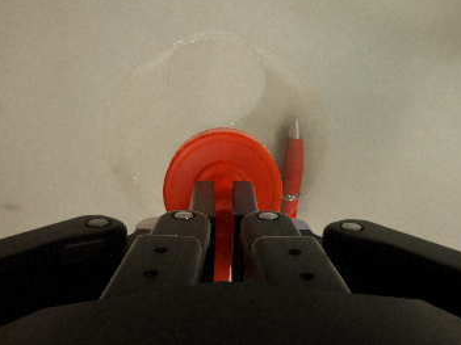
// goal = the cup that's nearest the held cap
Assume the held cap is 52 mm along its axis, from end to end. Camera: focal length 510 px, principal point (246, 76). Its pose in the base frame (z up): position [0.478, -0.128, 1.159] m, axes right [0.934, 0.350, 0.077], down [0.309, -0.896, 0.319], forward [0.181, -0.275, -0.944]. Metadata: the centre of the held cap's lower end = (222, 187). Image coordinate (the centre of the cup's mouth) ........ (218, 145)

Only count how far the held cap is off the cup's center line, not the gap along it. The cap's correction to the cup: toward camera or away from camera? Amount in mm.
Toward camera, 5.5 mm.
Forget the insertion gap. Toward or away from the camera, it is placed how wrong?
Too far away from the camera
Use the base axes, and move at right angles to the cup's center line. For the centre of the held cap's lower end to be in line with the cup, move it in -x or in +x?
-x
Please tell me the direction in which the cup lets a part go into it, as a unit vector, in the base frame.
[0.00, 0.00, -1.00]
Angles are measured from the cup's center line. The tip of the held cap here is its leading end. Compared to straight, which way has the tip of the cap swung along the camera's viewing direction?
Away from the camera
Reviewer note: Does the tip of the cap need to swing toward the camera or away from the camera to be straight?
The tip needs to swing 19° toward the camera.
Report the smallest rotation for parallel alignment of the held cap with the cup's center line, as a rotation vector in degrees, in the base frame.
[18, 8, 0]
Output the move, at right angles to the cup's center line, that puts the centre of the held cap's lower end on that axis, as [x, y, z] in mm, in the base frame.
[-2.7, 4.9, 0.0]
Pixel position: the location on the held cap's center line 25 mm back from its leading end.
(223, 203)
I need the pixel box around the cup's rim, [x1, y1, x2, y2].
[107, 39, 326, 236]
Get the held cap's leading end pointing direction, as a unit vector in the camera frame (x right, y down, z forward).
[-0.06, 0.01, 1.00]
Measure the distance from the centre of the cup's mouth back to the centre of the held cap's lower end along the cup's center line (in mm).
23.3
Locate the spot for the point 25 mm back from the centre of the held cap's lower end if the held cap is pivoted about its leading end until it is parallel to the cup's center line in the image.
(225, 228)
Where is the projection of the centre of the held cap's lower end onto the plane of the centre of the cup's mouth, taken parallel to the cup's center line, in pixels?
(220, 157)
